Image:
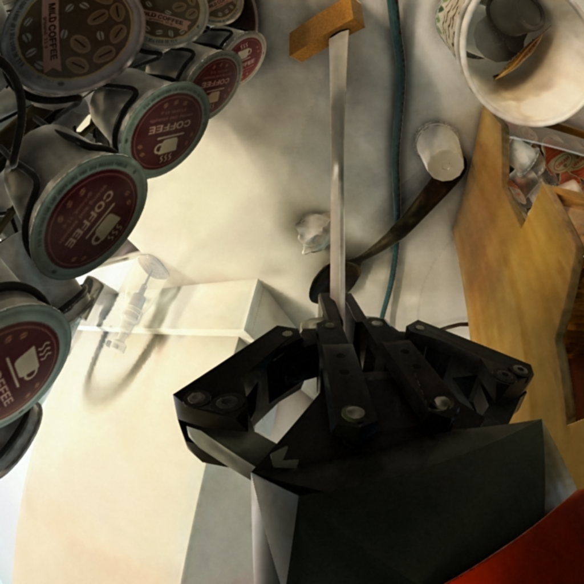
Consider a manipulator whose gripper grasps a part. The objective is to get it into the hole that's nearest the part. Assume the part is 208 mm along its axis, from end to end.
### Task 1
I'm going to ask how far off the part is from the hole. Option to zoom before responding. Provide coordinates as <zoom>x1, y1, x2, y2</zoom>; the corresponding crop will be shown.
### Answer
<zoom>290, 0, 390, 100</zoom>
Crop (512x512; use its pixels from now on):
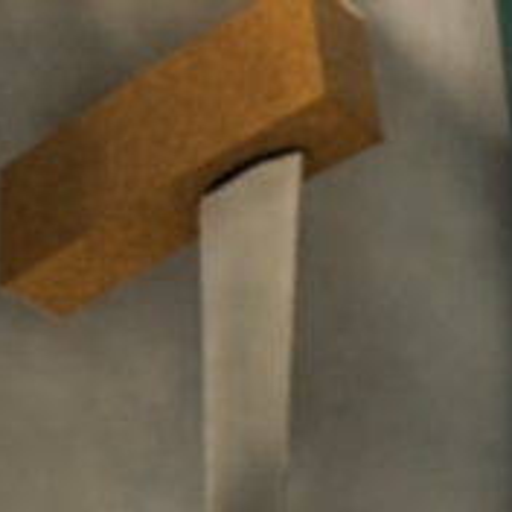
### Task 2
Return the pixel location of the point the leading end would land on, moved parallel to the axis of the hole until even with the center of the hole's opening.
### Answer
(247, 165)
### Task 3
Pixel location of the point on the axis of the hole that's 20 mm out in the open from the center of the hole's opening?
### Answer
(258, 284)
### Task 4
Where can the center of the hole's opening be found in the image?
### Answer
(248, 174)
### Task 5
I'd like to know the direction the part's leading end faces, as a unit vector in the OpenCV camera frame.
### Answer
[0.01, -1.00, -0.09]
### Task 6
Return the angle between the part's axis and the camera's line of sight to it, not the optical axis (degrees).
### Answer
46°
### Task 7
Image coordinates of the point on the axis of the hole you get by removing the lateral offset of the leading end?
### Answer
(249, 181)
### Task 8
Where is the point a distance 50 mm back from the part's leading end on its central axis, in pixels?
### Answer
(268, 481)
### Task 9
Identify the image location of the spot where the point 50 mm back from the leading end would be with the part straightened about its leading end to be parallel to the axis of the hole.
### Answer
(273, 480)
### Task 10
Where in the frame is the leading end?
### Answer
(247, 173)
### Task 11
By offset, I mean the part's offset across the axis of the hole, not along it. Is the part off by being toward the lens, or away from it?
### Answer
Toward the lens, 1.6 mm.
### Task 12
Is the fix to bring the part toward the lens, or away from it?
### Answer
Away from the lens, 1.6 mm.
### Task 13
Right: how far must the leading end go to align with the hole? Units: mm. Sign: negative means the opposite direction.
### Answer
0.1
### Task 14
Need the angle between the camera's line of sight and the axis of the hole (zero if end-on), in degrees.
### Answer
46°
